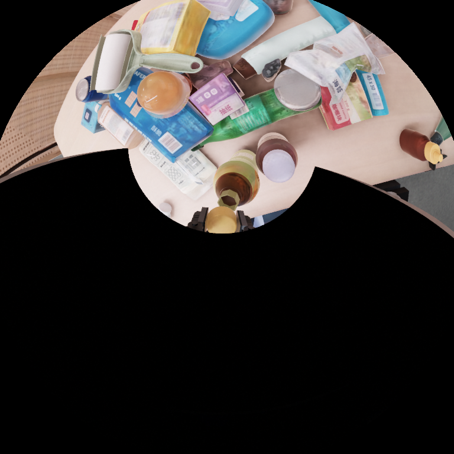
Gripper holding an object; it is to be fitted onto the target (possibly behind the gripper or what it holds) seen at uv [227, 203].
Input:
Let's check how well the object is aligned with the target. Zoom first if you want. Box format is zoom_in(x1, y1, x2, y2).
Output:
zoom_in(190, 170, 290, 270)
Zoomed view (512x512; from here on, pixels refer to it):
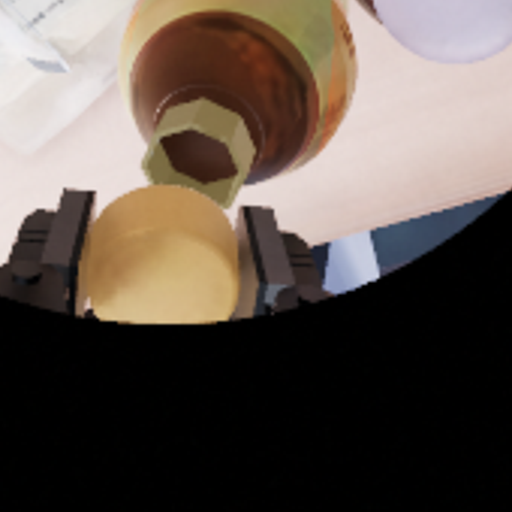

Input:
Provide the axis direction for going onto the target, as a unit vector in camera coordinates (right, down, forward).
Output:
[0.22, -0.61, 0.76]

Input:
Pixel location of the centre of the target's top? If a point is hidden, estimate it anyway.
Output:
x=192, y=171

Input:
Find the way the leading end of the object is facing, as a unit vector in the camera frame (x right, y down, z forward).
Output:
[-0.01, -0.63, 0.78]

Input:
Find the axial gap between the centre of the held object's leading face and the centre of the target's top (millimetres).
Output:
28 mm

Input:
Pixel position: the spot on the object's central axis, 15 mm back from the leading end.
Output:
x=162, y=289

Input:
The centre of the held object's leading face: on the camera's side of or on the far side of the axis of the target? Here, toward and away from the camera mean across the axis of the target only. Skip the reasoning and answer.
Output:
Far side

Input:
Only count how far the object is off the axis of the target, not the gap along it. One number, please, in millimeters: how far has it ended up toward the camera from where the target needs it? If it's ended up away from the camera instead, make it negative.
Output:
-2 mm

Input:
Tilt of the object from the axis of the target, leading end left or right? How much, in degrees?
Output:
Left, 13°

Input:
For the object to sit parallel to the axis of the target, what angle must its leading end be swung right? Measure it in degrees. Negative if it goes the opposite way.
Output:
13

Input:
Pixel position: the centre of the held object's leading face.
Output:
x=163, y=244

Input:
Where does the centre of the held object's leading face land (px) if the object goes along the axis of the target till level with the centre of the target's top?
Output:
x=192, y=177
